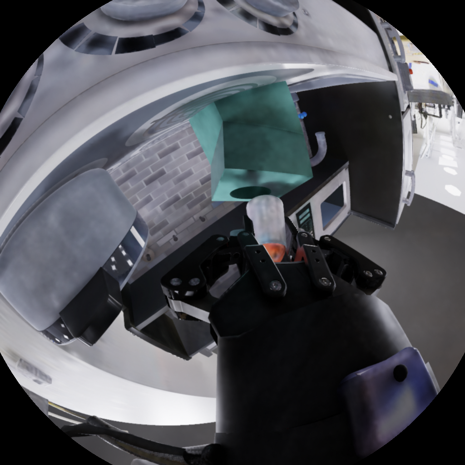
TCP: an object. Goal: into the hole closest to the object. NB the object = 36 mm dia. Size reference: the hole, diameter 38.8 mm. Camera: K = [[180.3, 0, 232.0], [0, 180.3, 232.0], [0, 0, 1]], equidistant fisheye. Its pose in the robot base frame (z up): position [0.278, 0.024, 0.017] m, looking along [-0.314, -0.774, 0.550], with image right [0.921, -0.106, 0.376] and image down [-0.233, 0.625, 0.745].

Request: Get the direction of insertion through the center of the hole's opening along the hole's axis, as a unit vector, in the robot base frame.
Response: [0.15, -0.69, -0.71]
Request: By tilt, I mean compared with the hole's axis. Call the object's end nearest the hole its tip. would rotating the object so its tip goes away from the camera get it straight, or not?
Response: no
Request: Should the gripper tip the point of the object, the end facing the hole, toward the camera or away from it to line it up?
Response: Toward the camera
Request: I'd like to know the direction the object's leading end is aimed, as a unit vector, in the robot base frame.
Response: [0.08, -0.89, -0.44]
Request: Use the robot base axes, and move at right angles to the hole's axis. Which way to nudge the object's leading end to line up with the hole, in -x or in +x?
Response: -x
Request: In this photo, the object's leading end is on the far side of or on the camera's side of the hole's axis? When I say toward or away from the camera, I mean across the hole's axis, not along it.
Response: far side
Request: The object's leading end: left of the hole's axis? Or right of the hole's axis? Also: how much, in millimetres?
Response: 12.4 mm right
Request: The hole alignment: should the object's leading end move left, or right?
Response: left
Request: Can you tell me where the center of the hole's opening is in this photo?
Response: (250, 193)
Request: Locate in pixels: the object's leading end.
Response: (264, 204)
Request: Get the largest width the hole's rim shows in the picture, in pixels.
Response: 41
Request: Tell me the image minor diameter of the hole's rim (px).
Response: 13
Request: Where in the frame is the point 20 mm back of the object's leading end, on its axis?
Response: (266, 222)
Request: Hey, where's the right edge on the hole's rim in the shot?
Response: (271, 191)
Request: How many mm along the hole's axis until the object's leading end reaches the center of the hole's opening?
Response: 9.5 mm
